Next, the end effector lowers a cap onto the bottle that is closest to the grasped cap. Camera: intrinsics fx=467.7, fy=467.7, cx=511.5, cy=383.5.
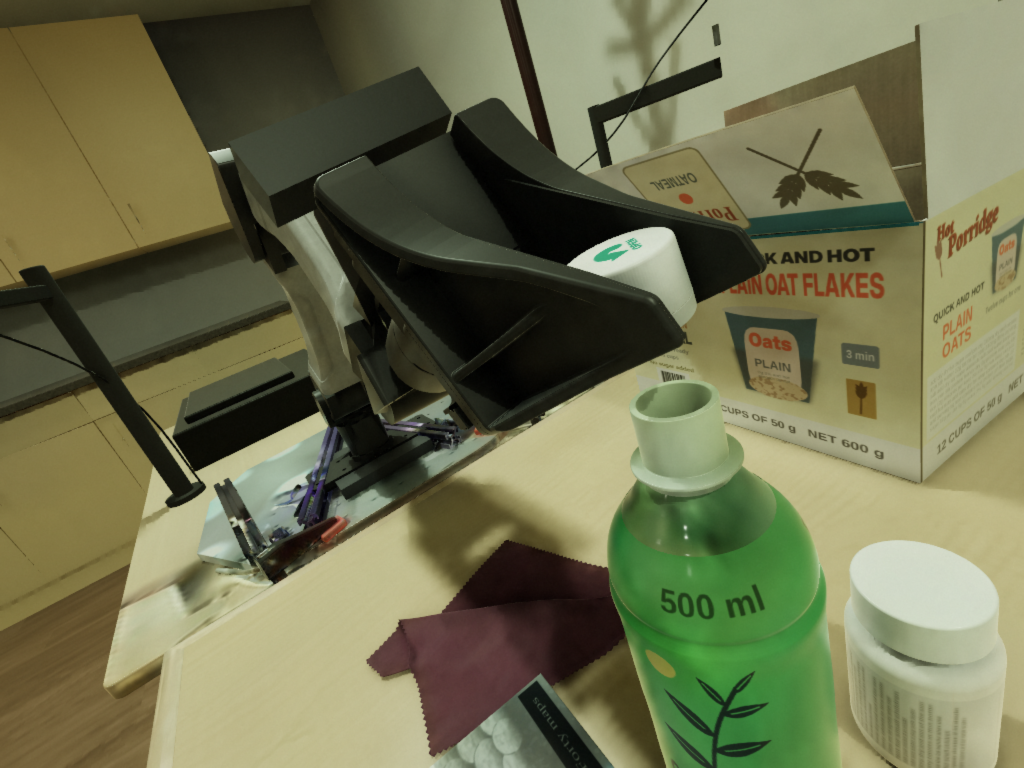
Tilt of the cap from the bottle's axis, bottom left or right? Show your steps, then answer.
Bottom at x=638, y=320
20 mm back along its center line: x=615, y=253
If it were straight, that would be at x=622, y=249
The difference has a component of 7.4 px left
At about 4.02 px/mm, that's 7.4 / 4.02 = 1.8 mm
Its top leans asin(1.8 / 20) = 5° that way, so its bottom points right
Final answer: Right

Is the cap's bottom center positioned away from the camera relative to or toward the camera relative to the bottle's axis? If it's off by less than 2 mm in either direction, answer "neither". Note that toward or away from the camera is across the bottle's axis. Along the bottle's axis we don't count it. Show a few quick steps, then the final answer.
Bottom at x=638, y=320, bottle at x=672, y=398
Gap along the axis ≈ 25.4 mm
Pushed straight on, it lands at x=656, y=401
Its miss has a component of 0.4 px away from the camera
Scale that way ≈ 1.57 px/mm
Offset = 0.4 / 1.57 = 0.3 mm
Final answer: neither

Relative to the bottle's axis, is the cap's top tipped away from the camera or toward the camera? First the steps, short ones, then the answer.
Bottom at x=638, y=320
20 mm back along its center line: x=615, y=253
If it were straight, that would be at x=622, y=249
The difference has a component of 1.6 px toward the camera
At about 0.65 px/mm, that's 1.6 / 0.65 = 2.5 mm
Its top leans asin(2.5 / 20) = 7° that way, so its bottom points away from the camera
Final answer: Toward

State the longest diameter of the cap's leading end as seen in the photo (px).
118 px

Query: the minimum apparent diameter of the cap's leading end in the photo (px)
47 px

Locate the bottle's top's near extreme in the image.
x=677, y=420

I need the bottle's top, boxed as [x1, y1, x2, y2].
[629, 378, 718, 421]

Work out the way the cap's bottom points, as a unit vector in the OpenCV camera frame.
[0.41, 0.80, 0.43]

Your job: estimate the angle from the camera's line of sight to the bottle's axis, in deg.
63 degrees
